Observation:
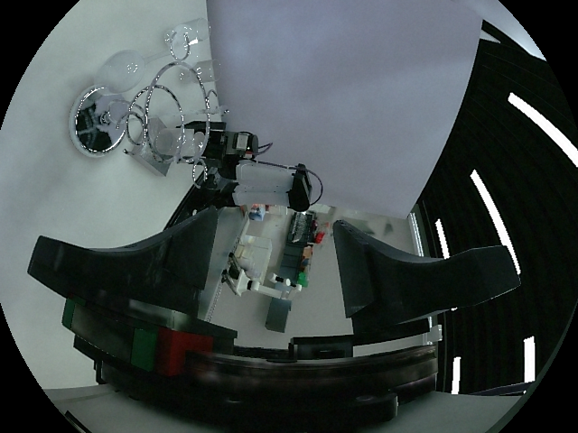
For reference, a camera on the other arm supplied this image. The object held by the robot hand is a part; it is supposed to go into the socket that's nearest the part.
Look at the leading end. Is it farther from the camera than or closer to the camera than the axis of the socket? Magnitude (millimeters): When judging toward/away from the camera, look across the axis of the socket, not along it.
Unclear from this view: somewhere between 4 mm farther and 21 mm farther. I'd look again from closer, or from another side.
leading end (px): x=165, y=141
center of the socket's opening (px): x=161, y=148
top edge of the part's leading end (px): x=166, y=128
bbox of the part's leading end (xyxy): [155, 128, 173, 154]
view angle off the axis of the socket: 46°
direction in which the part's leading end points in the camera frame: [-0.97, -0.22, 0.12]

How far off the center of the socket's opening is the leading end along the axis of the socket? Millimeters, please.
Hard to tell from this far: about 0 to 29 mm. A closer look would help.
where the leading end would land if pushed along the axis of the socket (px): x=163, y=141
